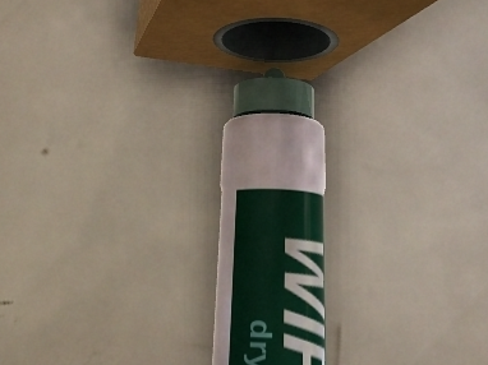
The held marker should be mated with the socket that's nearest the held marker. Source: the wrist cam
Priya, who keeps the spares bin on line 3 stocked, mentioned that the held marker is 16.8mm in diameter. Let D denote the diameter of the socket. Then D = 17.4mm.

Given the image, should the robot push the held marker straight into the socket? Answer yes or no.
No. Move the held marker 9.3 mm to the near side. Then push it straight in.

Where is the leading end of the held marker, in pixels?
(274, 68)

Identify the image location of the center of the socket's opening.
(275, 42)

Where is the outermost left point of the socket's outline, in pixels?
(221, 41)

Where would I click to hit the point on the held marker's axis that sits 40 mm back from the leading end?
(269, 329)

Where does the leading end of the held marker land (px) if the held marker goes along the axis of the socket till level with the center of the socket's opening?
(274, 61)

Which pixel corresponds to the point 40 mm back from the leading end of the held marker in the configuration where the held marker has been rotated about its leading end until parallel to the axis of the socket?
(269, 329)

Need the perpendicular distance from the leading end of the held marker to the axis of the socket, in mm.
9.4 mm
